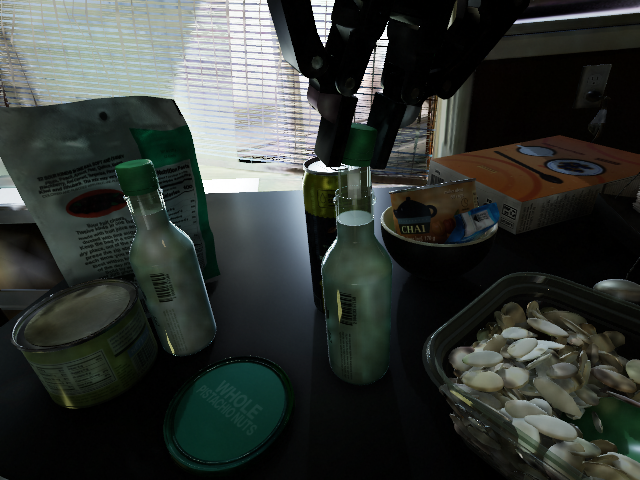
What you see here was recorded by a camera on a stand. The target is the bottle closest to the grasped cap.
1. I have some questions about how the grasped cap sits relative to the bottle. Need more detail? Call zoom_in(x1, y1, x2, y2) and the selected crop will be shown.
zoom_in(300, 100, 400, 200)
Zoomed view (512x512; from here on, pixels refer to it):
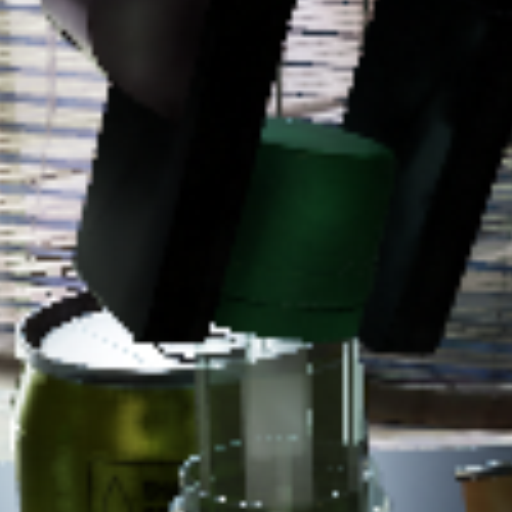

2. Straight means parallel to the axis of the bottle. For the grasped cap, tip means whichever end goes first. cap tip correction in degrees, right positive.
13

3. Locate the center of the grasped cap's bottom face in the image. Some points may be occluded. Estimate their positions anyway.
(251, 310)

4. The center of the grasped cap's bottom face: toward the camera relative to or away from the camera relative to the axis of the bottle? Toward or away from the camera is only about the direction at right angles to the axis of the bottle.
toward

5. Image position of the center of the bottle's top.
(275, 351)

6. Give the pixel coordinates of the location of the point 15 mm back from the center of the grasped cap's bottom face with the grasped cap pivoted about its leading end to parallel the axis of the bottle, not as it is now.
(246, 175)

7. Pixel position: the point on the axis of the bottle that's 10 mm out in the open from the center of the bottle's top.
(273, 265)

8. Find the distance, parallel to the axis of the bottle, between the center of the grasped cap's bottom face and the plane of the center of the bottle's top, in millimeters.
5.9 mm

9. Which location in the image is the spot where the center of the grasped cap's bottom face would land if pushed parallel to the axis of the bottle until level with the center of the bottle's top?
(253, 361)

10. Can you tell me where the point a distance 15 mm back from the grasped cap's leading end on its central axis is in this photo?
(278, 175)

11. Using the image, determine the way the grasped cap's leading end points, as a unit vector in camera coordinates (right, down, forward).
[-0.16, 0.88, 0.44]

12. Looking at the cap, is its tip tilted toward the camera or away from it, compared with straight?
toward
